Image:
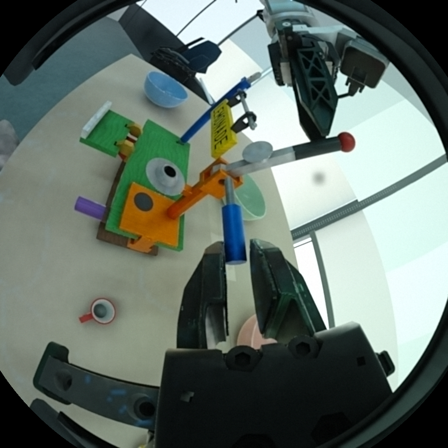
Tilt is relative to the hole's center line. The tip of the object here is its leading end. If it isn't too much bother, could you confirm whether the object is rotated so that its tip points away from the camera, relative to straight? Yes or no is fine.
No
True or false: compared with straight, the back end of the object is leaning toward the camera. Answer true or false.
false
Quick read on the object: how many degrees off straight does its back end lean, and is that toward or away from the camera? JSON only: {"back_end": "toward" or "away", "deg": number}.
{"back_end": "away", "deg": 6}
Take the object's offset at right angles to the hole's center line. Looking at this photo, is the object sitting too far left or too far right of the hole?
It's sitting too far right.
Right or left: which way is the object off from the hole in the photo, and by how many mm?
Right, 4.7 mm
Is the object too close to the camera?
Yes.
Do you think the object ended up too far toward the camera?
Yes
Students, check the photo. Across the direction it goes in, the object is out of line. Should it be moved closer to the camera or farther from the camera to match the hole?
Farther
